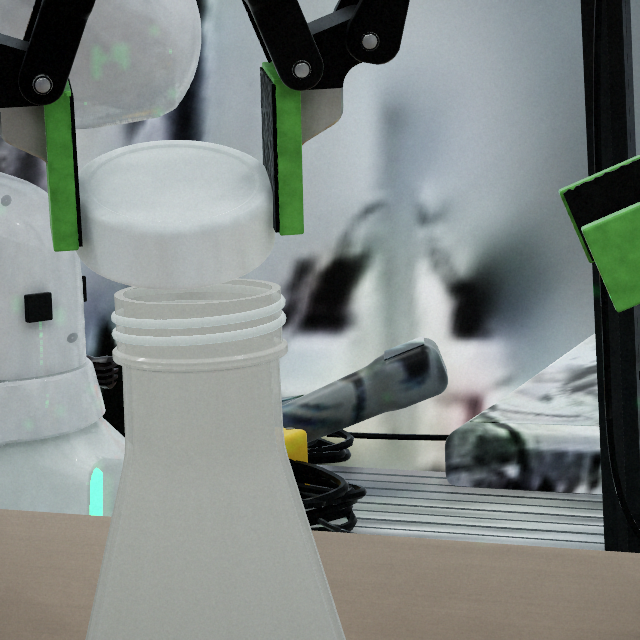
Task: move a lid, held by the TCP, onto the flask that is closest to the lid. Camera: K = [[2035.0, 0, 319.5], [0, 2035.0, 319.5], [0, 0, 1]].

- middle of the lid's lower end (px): (174, 242)
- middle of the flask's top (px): (196, 290)
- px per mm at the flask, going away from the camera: 0.6
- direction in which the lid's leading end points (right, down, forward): [-0.01, 0.86, 0.51]
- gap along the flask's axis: 13.4 mm
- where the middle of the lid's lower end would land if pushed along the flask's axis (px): (177, 291)
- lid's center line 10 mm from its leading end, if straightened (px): (173, 205)
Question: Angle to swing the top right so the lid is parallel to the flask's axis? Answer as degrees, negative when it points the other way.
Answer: -1
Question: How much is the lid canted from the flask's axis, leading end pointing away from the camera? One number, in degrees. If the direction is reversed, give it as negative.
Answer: 21
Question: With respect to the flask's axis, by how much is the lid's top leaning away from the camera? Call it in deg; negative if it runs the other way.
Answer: -21
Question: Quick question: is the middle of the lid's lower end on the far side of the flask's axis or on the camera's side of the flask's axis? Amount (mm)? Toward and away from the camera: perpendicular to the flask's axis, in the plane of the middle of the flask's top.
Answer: 0.9 mm to the far side
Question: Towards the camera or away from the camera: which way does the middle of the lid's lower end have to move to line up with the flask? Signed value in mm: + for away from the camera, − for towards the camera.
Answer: -0.9
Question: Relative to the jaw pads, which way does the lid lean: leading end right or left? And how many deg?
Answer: 0°
